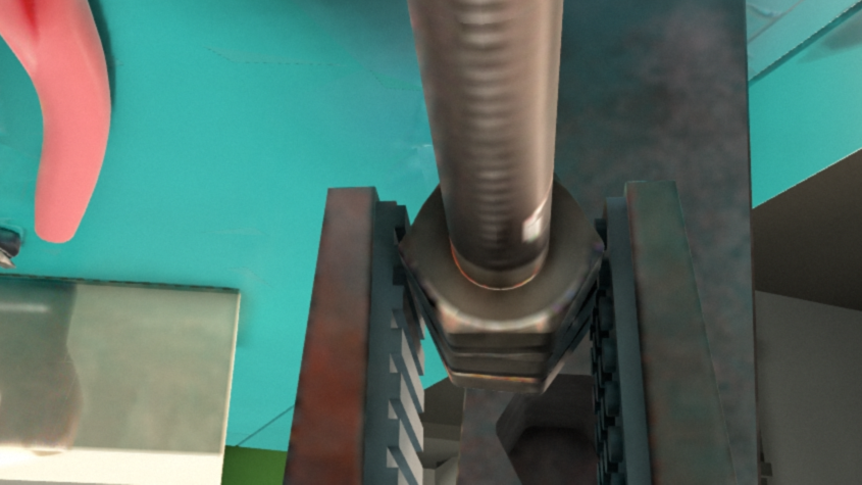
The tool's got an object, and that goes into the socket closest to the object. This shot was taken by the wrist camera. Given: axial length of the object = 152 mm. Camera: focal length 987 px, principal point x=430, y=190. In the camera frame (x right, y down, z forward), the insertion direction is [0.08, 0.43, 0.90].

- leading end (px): x=504, y=320
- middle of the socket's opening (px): x=561, y=431
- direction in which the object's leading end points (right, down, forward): [0.09, 0.42, 0.90]
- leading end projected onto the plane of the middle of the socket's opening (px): x=508, y=419

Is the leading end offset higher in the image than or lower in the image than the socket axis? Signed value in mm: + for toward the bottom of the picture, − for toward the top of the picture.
-2

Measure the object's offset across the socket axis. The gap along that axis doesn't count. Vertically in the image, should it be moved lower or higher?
Lower

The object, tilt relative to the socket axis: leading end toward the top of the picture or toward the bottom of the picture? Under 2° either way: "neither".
neither

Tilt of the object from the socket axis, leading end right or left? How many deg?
0°
